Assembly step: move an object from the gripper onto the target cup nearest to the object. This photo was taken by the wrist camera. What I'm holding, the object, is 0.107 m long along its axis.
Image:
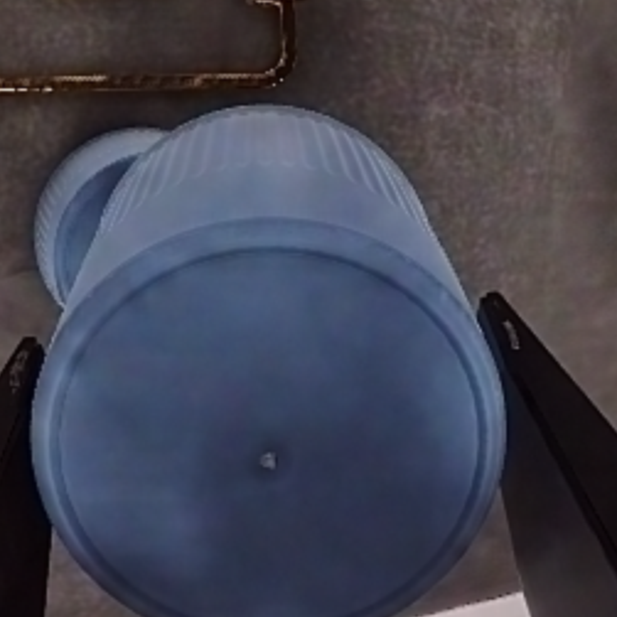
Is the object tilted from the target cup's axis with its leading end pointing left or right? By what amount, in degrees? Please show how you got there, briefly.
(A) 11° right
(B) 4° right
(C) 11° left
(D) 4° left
Leading end at (264,278)
50 mm back along its center line: (265,333)
If it were straight, that would be at (318,308)
The difference has a component of 51.2 px left
At about 5.33 px/mm, that's 51.2 / 5.33 = 9.6 mm
Its tail end leans asin(9.6 / 50) = 11° that way, so its leading end points right
=> A
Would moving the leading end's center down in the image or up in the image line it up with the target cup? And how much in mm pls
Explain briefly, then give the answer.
Leading end at (264,278), target cup at (161,259)
Gap along the axis ≈ 15.9 mm
Pushed straight on, it lands at (252,271)
Its miss has a component of 12.9 px down in the image
Scale that way ≈ 3.81 px/mm
Offset = 12.9 / 3.81 = 3.4 mm
=> Up, 3.4 mm
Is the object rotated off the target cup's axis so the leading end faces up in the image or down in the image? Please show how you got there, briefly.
Leading end at (264,278)
50 mm back along its center line: (265,333)
If it were straight, that would be at (318,308)
The difference has a component of 24.7 px down in the image
At about 5.36 px/mm, that's 24.7 / 5.36 = 4.6 mm
Its tail end leans asin(4.6 / 50) = 5° that way, so its leading end points up in the image
=> Up
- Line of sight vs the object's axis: 12°
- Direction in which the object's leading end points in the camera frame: [0.03, -0.04, 1.00]
